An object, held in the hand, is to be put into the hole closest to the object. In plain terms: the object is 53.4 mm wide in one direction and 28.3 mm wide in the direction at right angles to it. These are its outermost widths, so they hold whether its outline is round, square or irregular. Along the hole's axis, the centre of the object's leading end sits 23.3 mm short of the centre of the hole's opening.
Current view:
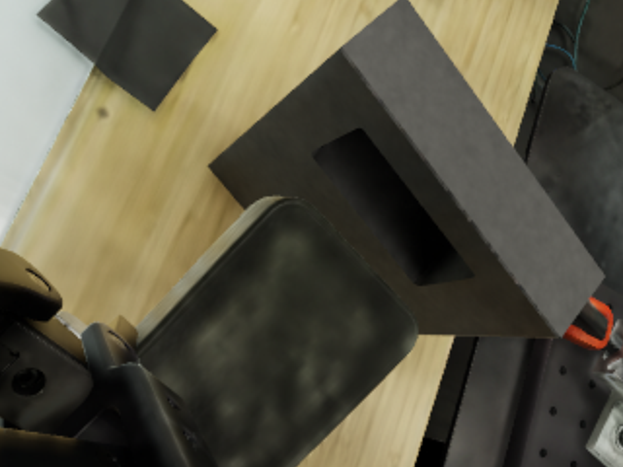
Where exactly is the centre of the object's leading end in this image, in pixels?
(350, 253)

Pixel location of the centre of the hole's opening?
(390, 213)

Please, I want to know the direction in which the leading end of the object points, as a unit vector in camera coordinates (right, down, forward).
[0.70, -0.71, 0.10]

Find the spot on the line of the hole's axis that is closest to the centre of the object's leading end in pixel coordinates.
(340, 265)

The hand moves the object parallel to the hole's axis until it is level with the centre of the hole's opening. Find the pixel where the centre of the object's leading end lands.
(402, 199)

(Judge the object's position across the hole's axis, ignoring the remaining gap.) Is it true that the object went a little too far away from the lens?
No

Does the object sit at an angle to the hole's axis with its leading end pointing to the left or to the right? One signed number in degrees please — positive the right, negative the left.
0

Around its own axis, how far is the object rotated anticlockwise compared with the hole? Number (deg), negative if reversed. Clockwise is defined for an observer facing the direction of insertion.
+1

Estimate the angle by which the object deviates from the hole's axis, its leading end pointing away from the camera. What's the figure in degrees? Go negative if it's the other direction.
-15

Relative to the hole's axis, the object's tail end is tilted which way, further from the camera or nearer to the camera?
further

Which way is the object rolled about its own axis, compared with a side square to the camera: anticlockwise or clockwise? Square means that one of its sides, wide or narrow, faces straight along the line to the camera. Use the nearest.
clockwise

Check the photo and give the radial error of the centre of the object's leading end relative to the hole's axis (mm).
10.4
